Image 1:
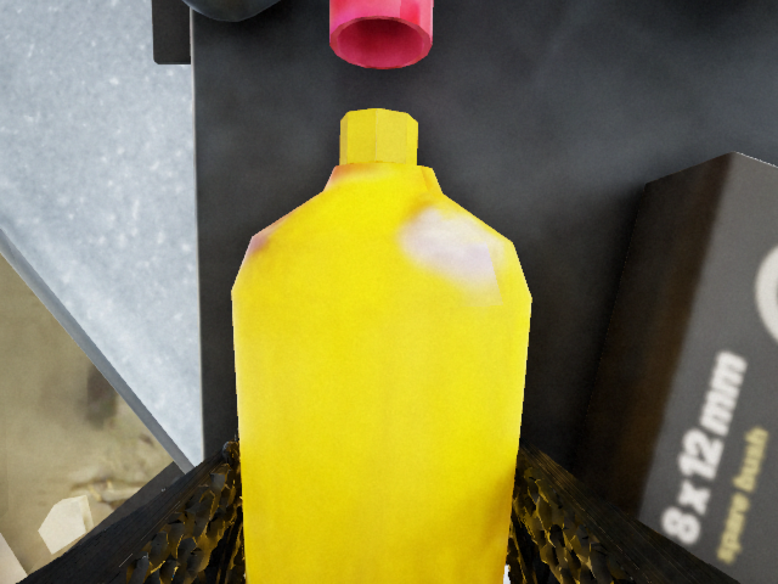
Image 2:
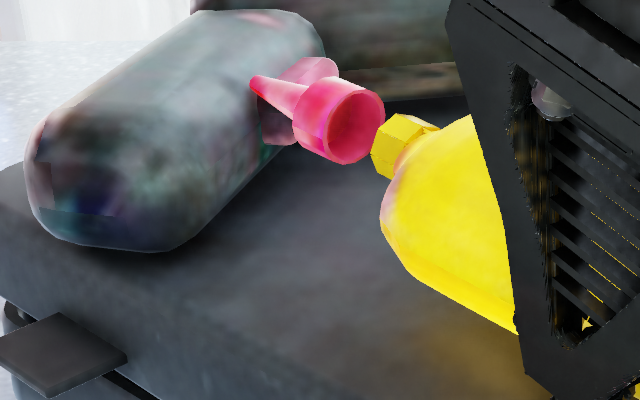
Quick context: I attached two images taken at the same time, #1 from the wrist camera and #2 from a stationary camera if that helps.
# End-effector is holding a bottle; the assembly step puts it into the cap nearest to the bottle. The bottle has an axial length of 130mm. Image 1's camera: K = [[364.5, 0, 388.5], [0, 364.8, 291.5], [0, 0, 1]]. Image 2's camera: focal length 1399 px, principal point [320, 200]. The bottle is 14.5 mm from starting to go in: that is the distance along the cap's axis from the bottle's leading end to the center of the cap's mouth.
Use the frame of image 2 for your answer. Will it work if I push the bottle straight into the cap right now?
Yes. It's lined up and straight, so guide it straight in.
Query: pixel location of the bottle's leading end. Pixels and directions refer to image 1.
[379, 122]
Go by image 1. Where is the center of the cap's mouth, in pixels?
[380, 44]
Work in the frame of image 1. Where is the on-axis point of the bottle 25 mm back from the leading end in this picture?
[376, 249]
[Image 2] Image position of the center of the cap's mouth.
[353, 127]
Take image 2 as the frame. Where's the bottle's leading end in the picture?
[395, 144]
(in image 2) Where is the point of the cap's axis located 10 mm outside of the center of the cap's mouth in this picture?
[381, 140]
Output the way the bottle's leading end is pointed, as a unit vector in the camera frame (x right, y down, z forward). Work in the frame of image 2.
[-0.63, -0.35, 0.69]
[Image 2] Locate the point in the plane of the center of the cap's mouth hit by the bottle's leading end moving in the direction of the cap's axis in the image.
[354, 124]
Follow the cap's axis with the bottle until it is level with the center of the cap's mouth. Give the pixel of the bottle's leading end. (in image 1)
[381, 43]
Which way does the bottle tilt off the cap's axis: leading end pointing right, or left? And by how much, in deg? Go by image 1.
0.6° left
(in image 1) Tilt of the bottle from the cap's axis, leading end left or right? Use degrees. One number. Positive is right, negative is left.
-0.6
